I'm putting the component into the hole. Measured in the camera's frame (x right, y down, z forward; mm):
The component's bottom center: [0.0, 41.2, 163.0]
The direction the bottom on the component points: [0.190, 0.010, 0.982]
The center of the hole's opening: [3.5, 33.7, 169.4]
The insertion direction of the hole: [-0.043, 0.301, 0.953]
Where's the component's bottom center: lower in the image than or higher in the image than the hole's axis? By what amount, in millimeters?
9 mm lower

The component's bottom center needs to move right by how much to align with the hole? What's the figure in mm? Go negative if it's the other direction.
+4

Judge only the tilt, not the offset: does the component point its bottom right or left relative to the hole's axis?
Right

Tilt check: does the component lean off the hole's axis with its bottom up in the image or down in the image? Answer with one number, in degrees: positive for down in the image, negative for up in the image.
-17
